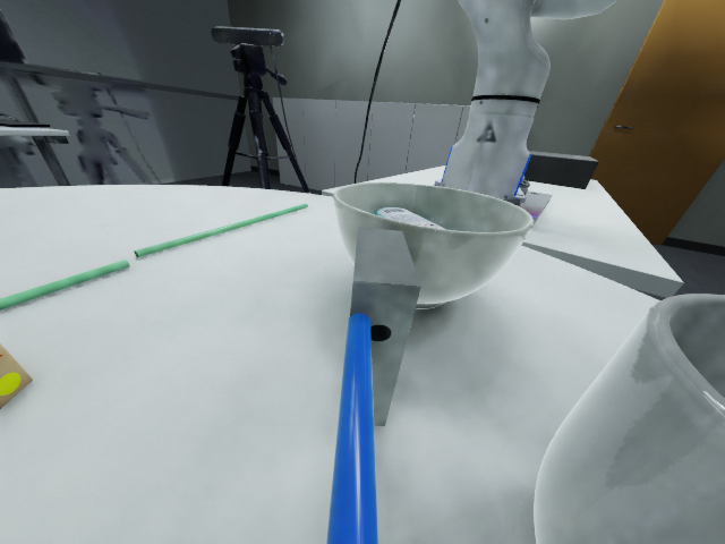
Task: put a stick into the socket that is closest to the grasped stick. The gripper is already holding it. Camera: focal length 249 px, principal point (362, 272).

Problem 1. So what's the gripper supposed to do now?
Tilt the stick's tail end 3° away from the camera, pivoting on its leading end. Move the stick 7 mm right and 9 mm away from the camera. Then push it straight in.
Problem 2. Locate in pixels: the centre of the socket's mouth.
(378, 333)
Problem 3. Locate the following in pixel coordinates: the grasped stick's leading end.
(358, 321)
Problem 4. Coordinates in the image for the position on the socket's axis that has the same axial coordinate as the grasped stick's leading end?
(379, 339)
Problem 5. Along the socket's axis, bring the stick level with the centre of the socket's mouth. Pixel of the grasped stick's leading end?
(359, 315)
